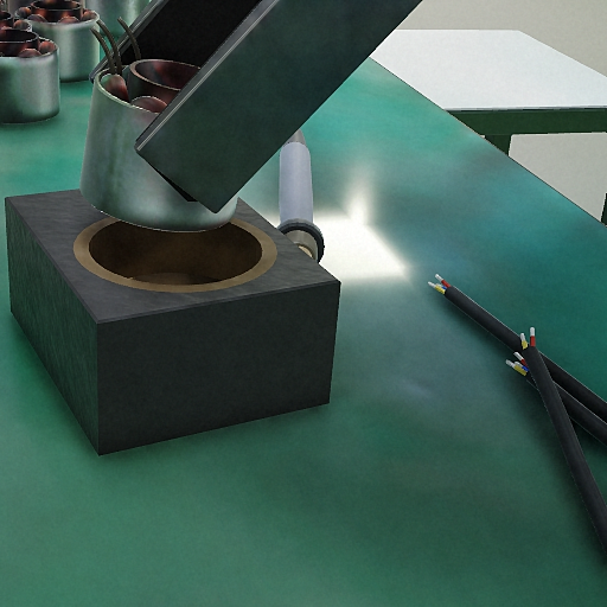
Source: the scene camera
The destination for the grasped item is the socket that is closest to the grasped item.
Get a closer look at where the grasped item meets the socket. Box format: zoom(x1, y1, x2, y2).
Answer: zoom(0, 0, 360, 360)
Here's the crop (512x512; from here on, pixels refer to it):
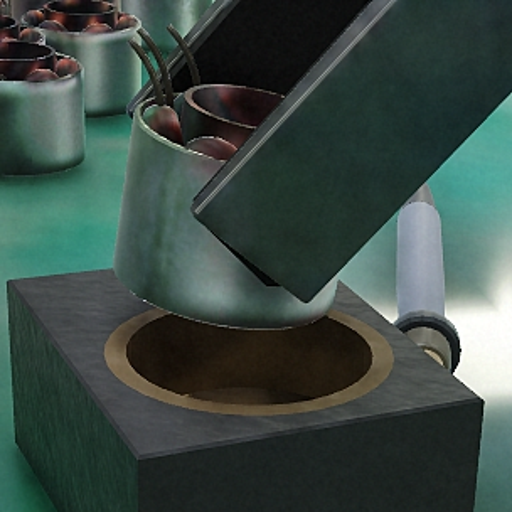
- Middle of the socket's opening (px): (250, 351)
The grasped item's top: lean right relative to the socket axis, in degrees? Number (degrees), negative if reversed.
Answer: 8
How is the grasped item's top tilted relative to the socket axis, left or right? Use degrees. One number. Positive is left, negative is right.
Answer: -8
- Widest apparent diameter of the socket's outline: 247 px
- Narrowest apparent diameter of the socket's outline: 101 px
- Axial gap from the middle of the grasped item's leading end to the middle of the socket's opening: 11 mm
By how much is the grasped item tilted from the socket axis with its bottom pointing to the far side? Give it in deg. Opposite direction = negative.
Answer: 1
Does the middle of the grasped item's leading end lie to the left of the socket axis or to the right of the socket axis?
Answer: Left
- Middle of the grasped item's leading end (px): (224, 282)
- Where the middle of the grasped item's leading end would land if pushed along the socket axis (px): (223, 331)
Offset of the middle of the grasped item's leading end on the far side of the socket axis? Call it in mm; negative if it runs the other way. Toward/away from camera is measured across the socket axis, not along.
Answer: 9
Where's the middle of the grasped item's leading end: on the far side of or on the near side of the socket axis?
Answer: Far side
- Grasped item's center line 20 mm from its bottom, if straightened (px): (225, 187)
